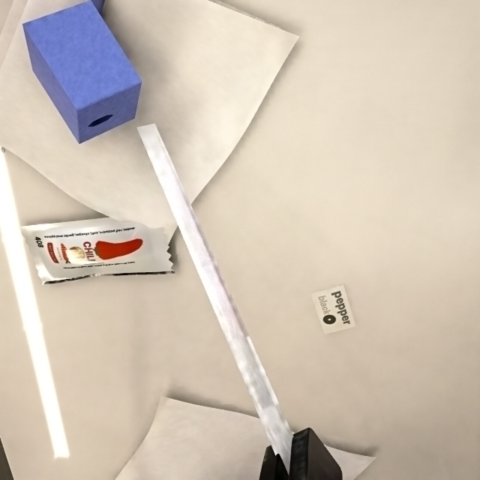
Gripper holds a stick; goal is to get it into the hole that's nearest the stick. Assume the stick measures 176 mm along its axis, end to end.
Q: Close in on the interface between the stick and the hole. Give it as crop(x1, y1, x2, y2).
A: crop(60, 70, 190, 200)
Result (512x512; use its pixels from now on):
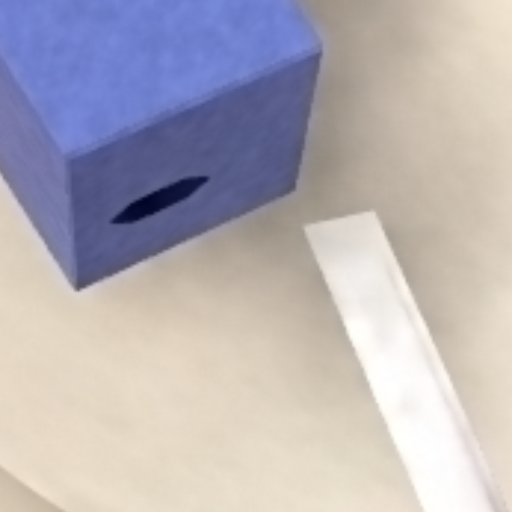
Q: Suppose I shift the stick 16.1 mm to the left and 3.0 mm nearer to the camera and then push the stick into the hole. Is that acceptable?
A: No. Swing the stick's tail end 8 deg to the right and 20 deg further from the camera, pivoting on its leading end. Then make that move, and guide it straight in.
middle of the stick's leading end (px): (338, 218)
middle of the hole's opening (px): (160, 199)
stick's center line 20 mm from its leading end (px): (397, 353)
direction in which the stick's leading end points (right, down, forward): [-0.40, -0.84, 0.36]
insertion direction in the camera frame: [-0.54, -0.84, 0.01]
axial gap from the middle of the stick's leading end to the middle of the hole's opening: 11.3 mm
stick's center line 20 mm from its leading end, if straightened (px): (431, 363)
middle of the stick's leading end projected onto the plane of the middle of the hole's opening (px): (286, 136)
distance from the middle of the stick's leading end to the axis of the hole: 16.3 mm
